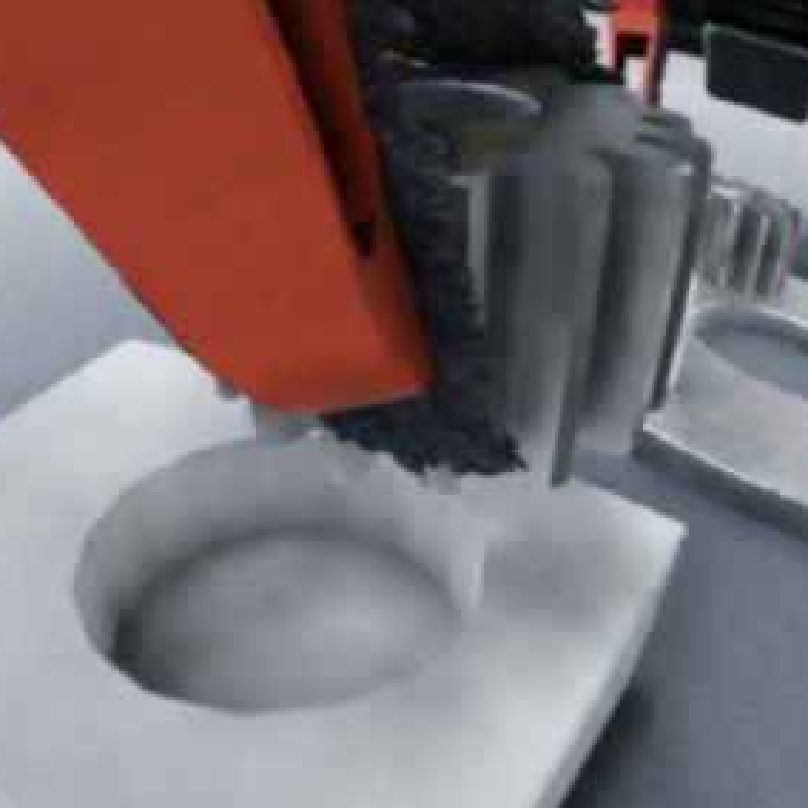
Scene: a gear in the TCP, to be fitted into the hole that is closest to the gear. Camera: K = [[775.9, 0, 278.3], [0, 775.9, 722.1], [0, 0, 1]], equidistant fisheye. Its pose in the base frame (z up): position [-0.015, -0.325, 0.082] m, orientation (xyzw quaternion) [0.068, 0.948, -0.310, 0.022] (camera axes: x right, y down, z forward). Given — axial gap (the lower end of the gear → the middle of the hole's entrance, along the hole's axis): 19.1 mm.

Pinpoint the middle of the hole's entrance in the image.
[274, 546]

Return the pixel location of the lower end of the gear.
[439, 354]

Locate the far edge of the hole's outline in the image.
[285, 433]

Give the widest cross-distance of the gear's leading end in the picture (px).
445 px

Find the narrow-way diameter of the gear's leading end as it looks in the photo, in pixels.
237 px

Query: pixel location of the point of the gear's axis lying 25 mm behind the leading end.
[436, 100]

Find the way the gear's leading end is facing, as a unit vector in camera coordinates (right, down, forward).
[0.12, 0.52, 0.85]

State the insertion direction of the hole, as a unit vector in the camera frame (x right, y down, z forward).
[0.08, 0.58, 0.81]

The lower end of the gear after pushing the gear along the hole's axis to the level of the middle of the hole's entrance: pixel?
[431, 508]

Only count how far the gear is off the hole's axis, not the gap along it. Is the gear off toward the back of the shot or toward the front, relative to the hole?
Toward the back

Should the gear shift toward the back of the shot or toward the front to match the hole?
Toward the front

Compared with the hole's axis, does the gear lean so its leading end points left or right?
right

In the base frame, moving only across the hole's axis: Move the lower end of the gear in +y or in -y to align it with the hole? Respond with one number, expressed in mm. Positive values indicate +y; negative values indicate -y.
3.1

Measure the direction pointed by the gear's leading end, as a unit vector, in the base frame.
[-0.05, -0.07, -1.00]

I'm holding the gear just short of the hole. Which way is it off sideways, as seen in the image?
Right.

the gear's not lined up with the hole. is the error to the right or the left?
to the right

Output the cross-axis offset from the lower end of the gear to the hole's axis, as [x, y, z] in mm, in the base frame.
[17.7, 3.1, 0.0]

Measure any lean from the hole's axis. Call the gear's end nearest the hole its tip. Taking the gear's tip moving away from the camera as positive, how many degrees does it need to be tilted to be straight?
-4°

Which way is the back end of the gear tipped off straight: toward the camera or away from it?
The back end is tipped toward the camera.

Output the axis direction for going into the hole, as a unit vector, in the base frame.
[0.00, 0.00, -1.00]

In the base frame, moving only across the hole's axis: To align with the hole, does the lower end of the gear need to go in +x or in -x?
+x
